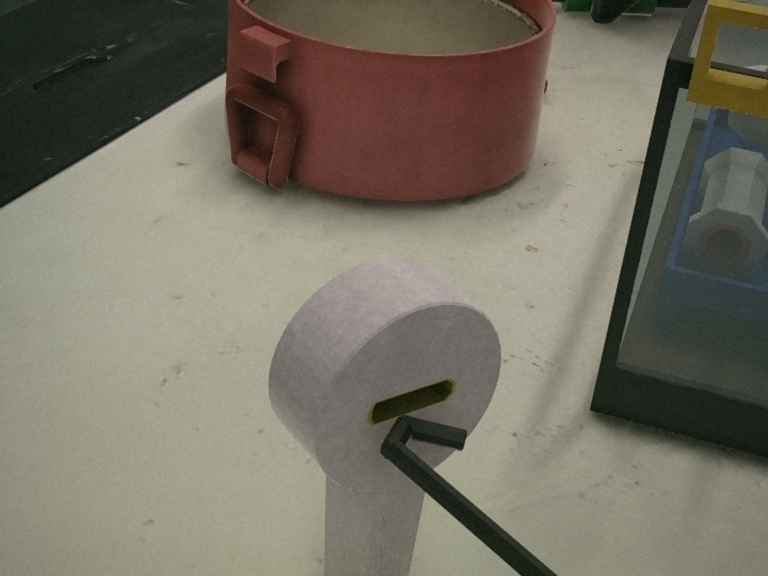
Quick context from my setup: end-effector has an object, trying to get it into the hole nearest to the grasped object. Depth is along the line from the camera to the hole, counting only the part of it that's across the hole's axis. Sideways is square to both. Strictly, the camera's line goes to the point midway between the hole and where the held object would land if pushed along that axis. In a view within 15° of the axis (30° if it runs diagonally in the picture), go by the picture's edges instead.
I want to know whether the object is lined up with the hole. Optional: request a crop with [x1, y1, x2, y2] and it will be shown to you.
[200, 186, 590, 576]
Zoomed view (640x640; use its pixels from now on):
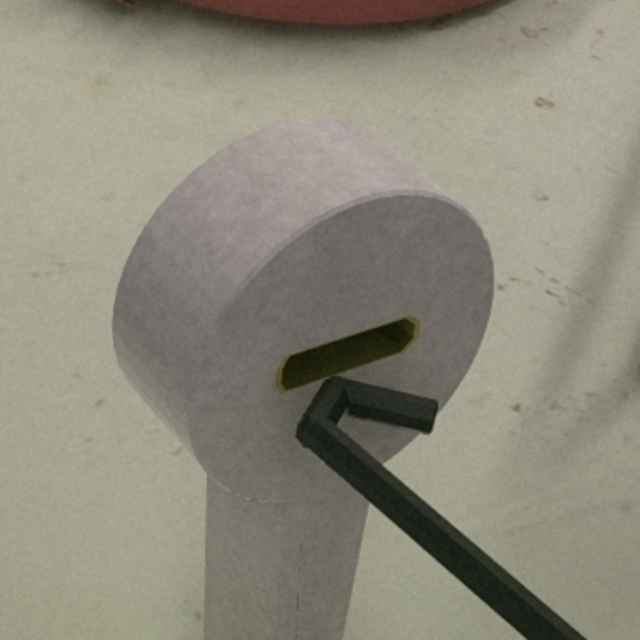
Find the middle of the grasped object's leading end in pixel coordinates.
(323, 385)
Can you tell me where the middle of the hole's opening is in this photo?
(349, 352)
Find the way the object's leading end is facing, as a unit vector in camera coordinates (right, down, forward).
[-0.63, -0.47, 0.62]
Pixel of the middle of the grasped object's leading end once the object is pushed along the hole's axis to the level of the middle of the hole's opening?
(305, 367)
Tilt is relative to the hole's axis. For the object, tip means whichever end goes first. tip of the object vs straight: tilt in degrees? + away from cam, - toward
-4°
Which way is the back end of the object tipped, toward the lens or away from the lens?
Away from the lens
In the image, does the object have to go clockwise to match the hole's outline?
No.
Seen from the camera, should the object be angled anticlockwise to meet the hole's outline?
Yes
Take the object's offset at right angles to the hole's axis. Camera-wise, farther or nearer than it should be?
Nearer
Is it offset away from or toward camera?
Toward
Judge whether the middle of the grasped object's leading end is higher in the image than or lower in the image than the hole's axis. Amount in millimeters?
6 mm lower
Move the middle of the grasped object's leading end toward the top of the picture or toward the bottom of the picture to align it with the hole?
Up
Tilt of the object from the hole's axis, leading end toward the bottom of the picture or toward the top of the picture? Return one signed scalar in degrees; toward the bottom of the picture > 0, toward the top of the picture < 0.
4
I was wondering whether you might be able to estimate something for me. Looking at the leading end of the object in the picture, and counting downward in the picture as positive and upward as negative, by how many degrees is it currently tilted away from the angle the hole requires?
+4°
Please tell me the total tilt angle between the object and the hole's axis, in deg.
6
